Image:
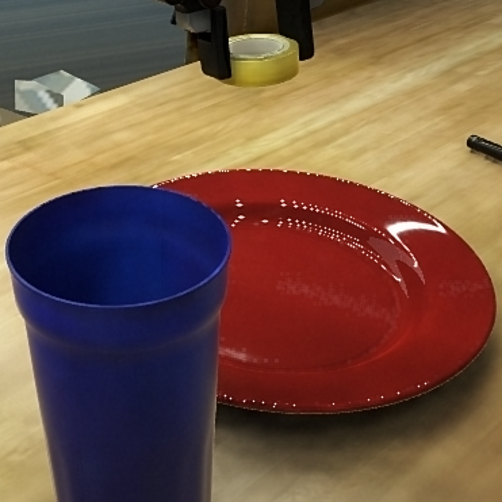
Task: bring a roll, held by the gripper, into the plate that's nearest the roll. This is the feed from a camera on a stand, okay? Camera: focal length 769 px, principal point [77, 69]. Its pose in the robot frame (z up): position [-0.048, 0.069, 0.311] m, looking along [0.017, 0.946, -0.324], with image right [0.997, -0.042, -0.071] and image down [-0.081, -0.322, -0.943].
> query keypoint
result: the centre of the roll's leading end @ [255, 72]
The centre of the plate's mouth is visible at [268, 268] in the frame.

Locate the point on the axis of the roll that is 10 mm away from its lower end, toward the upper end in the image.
[254, 54]
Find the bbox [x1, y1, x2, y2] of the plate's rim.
[113, 193, 438, 378]
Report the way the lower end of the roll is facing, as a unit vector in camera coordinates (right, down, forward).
[0.13, 0.94, 0.32]
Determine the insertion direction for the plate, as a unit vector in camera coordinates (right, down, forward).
[0.07, 0.94, 0.32]
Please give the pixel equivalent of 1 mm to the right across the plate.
1.6
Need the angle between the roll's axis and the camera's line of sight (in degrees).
70°
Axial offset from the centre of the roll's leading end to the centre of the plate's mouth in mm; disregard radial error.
151 mm
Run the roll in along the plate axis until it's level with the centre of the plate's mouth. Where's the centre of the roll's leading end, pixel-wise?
[254, 310]
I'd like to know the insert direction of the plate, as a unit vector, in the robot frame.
[0.00, 0.00, -1.00]
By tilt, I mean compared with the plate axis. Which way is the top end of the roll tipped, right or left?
It's tipped left.
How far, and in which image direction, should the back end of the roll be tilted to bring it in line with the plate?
3° to the right
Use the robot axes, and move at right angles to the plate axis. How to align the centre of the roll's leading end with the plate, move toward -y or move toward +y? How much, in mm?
+y, 41 mm
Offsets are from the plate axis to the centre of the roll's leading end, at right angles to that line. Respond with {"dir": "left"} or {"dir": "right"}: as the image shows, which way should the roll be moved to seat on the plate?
{"dir": "right"}
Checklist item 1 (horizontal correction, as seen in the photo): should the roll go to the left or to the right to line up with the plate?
Right
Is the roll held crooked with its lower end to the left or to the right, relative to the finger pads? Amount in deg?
0°
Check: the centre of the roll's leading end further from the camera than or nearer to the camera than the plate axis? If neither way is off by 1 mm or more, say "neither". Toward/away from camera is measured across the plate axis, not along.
nearer
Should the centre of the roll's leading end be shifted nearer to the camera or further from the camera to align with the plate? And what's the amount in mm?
further, 45 mm
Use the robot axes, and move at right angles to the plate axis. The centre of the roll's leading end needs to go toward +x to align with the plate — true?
yes
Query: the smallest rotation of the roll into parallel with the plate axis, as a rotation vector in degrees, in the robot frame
[0, 3, 0]
